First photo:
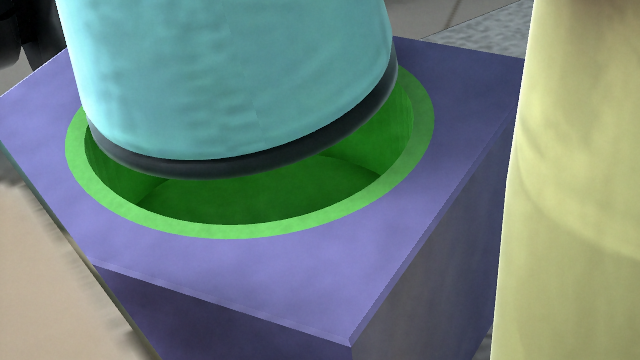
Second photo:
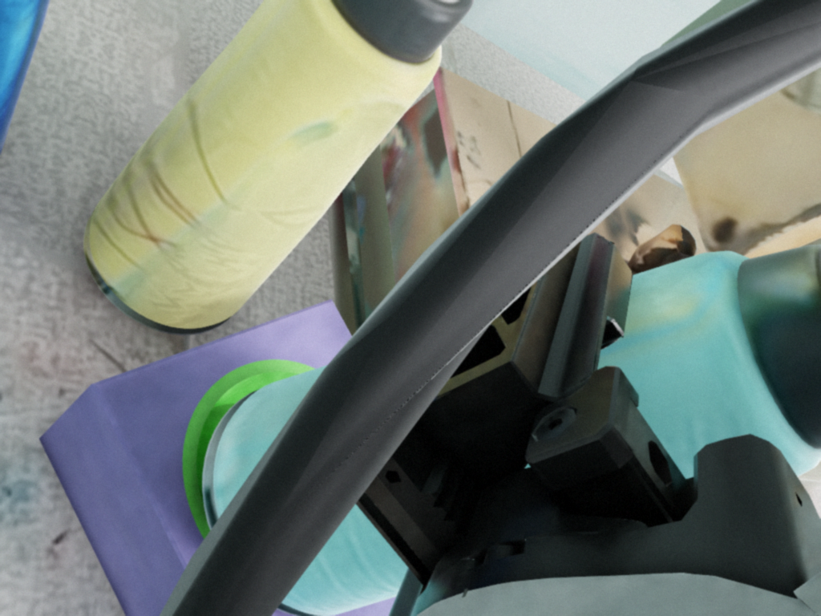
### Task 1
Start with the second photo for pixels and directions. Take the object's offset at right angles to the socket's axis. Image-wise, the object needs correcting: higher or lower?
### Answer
Higher
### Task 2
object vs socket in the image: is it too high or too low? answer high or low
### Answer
low
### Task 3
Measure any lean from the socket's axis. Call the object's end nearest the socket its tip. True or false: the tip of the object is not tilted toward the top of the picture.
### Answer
False
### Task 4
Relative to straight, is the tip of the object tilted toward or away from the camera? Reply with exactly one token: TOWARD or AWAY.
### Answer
TOWARD
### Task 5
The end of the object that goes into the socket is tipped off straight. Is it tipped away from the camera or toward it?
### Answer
toward
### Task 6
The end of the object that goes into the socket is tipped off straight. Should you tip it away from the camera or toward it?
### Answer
away
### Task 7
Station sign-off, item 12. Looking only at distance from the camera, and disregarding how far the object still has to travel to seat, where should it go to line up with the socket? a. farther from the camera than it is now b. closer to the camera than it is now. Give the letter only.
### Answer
a
